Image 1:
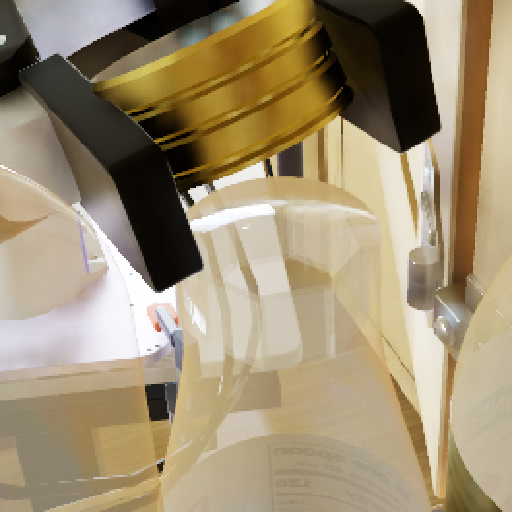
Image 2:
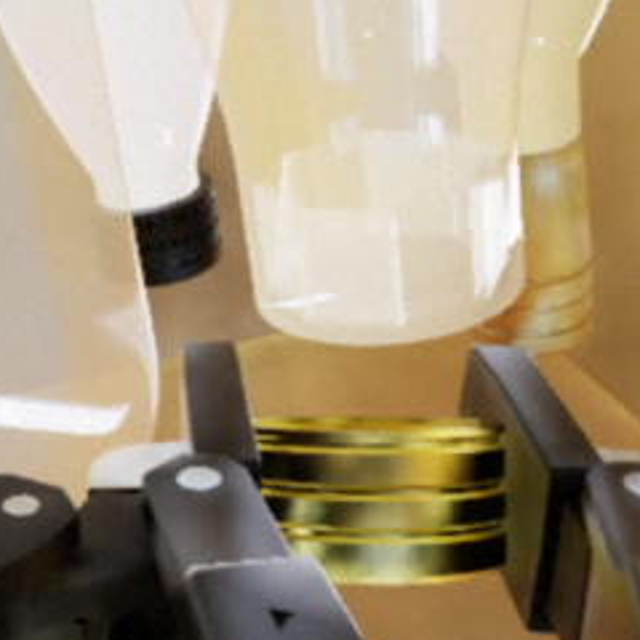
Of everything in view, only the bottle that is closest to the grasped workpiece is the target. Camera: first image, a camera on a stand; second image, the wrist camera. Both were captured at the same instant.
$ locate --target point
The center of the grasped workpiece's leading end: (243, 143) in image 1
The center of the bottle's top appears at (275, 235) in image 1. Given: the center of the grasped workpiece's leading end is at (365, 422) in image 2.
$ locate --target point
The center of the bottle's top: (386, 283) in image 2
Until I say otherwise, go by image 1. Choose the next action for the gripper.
Swing the grasped workpiece's rear end 20.2° to the right and 20.5° toward the viewer, pivoting on its leading end. Move the grasped workpiece 4 mm to the right and 2 mm away from the viewer. Then guide it straight on.
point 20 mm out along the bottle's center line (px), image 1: (268, 127)
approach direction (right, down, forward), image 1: [0.13, 0.82, 0.56]
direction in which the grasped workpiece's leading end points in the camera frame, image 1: [0.43, 0.88, 0.18]
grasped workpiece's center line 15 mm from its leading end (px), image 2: (367, 540)
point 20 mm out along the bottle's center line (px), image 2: (400, 424)
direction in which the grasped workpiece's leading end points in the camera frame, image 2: [0.00, -1.00, 0.05]
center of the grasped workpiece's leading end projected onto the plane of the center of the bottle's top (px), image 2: (350, 289)
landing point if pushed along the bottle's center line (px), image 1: (251, 245)
